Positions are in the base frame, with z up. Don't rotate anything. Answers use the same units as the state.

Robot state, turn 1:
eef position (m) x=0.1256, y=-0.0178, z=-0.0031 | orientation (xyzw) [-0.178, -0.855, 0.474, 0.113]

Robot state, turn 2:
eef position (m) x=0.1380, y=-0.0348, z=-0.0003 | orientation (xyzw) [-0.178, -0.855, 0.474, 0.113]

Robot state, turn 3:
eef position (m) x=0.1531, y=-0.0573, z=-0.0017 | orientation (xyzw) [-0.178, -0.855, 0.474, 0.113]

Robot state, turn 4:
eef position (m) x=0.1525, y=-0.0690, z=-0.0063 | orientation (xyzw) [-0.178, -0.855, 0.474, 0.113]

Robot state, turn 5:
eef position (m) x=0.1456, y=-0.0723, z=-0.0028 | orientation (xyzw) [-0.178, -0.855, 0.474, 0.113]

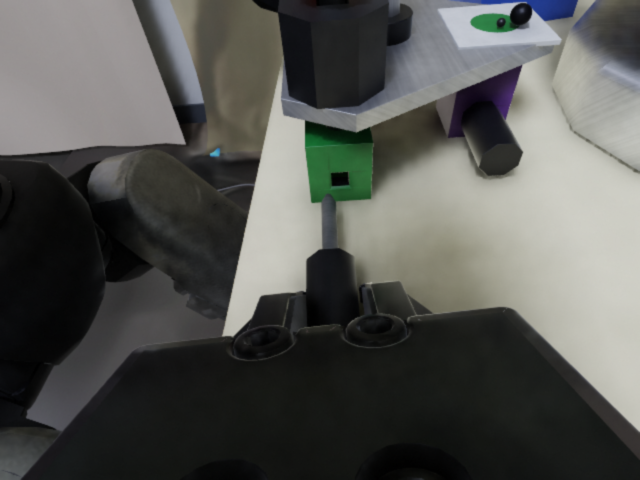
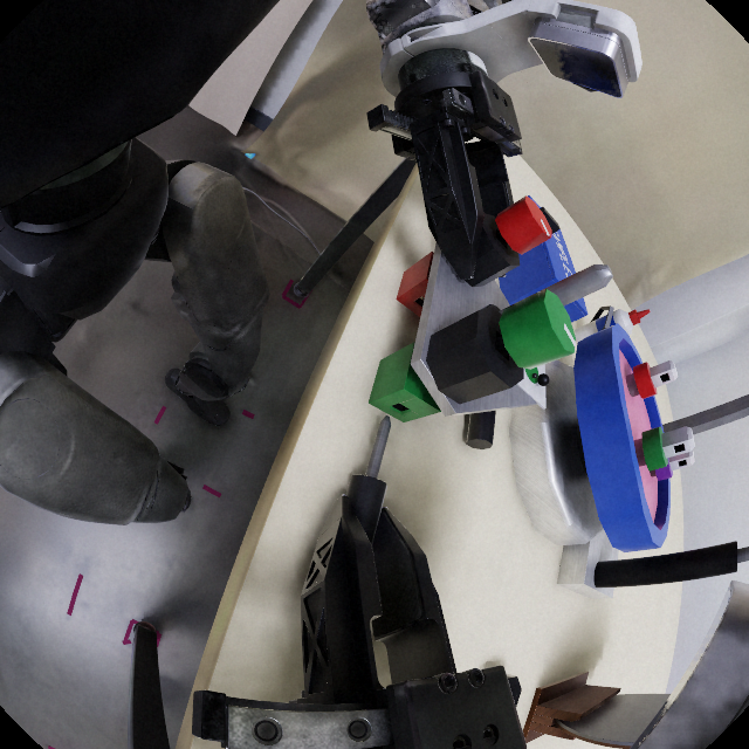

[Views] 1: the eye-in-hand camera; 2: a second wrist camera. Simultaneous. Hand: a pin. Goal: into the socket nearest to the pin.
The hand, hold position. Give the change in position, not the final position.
x=0.0000, y=0.0000, z=0.0000
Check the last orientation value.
[-0.178, -0.855, 0.474, 0.113]
